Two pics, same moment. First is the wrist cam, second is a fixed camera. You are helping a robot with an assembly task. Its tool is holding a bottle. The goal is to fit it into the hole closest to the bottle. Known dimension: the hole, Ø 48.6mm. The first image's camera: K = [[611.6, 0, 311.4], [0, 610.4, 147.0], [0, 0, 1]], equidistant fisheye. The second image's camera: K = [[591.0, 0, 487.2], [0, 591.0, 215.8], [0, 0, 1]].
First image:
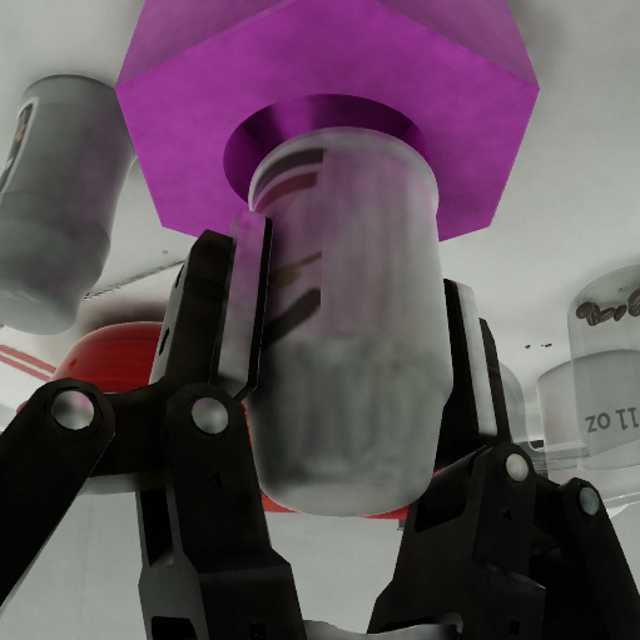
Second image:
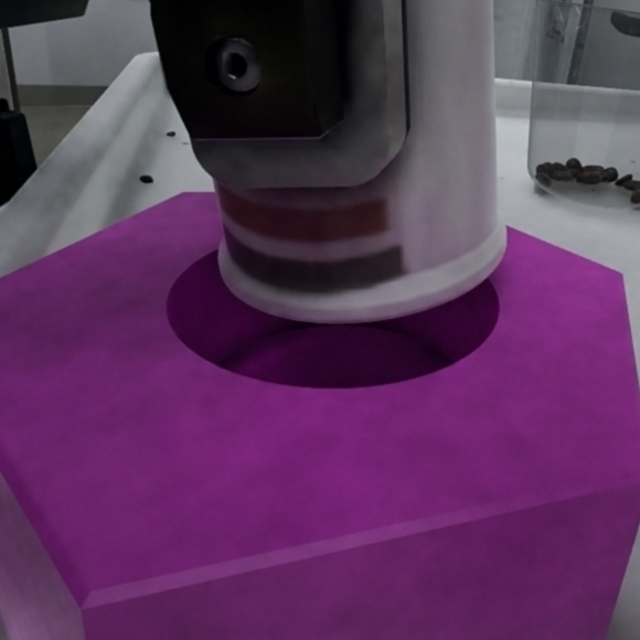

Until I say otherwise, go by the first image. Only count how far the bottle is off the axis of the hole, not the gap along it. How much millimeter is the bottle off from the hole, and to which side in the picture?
3.7 mm to the right
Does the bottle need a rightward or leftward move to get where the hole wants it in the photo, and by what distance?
Leftward, 3.7 mm
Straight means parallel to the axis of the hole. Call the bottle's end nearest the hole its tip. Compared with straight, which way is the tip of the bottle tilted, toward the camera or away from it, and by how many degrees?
Away from the camera, 9°
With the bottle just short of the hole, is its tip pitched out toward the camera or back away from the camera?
Back away from the camera
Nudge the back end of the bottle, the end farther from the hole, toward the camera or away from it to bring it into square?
Away from it
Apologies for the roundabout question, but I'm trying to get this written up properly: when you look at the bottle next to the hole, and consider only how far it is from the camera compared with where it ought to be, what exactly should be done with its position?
Move it closer to the camera
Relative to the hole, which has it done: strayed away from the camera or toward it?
away
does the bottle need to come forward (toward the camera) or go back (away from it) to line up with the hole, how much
forward, 4.4 mm
